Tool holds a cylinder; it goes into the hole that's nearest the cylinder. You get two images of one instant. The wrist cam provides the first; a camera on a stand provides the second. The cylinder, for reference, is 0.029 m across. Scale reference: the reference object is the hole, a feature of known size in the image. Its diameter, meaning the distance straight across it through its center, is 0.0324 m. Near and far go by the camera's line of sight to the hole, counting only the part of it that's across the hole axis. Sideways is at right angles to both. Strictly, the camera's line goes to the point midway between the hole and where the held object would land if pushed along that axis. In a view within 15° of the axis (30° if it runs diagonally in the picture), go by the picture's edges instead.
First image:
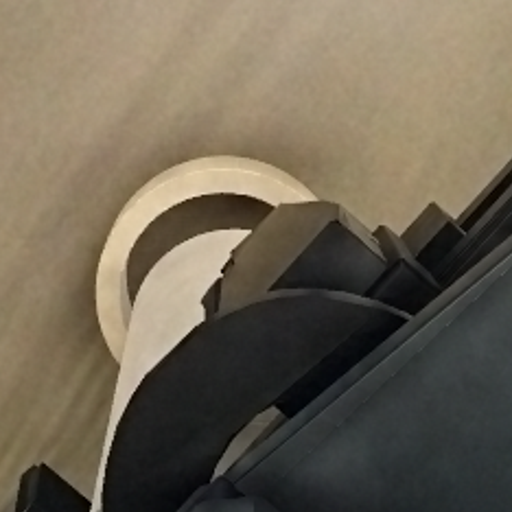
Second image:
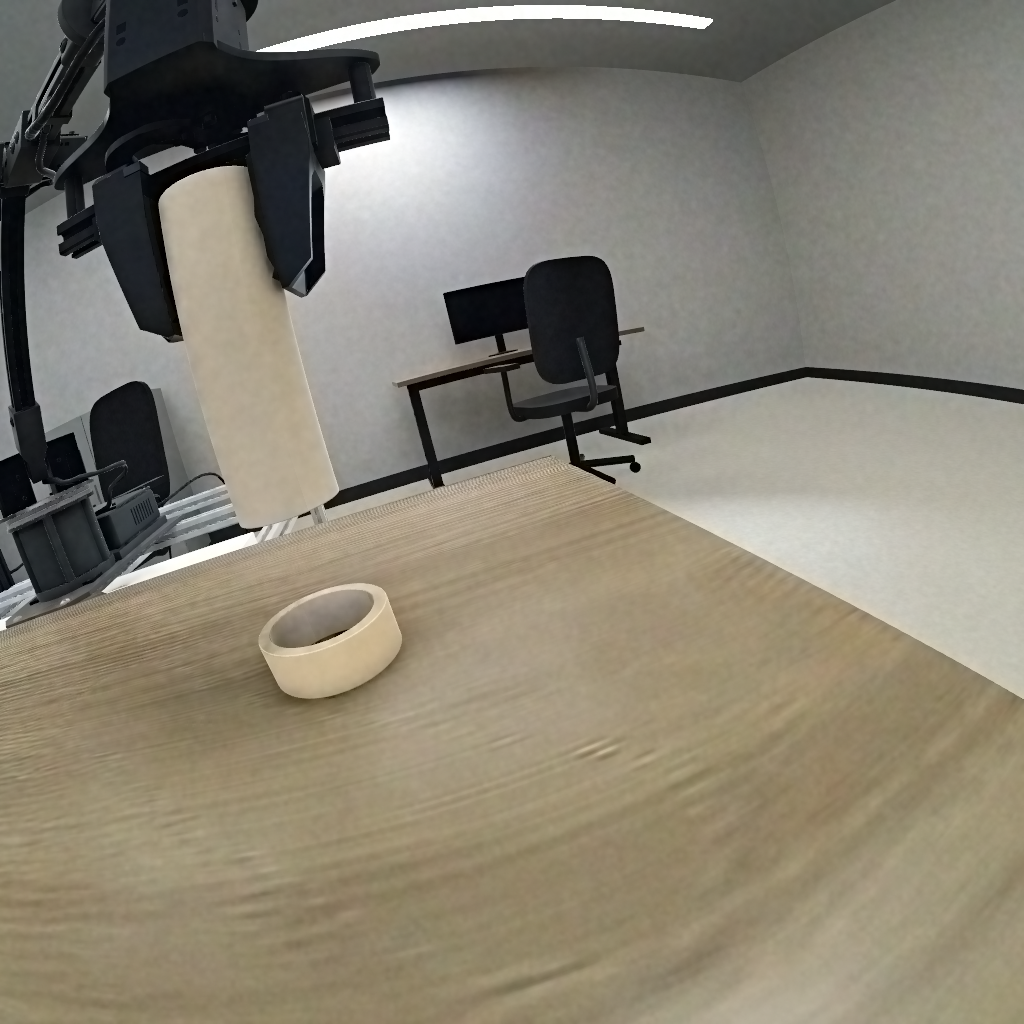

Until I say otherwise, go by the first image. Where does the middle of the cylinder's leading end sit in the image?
x=234, y=331
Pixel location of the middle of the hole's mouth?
x=222, y=294
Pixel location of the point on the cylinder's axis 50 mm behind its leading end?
x=239, y=441
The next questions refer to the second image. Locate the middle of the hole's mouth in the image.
x=320, y=615
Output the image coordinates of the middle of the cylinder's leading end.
x=289, y=507
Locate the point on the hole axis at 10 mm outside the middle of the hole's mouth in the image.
x=308, y=585
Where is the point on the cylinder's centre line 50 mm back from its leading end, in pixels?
x=236, y=327
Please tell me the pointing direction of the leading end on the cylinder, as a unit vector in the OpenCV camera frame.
[0.22, 0.92, 0.33]
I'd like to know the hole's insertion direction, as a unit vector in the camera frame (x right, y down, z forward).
[0.22, 0.92, 0.31]
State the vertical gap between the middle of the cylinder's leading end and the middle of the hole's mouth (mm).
33 mm
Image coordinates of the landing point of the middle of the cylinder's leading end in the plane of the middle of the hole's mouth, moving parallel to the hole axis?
x=329, y=613
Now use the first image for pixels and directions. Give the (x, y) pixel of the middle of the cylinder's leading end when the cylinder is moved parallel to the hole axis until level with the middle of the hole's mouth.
x=234, y=281
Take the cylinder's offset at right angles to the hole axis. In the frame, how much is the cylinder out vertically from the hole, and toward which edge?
2 mm, toward the top edge
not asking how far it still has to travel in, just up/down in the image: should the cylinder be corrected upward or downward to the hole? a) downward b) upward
a
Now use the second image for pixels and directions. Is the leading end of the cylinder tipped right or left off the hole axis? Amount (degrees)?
0 degrees
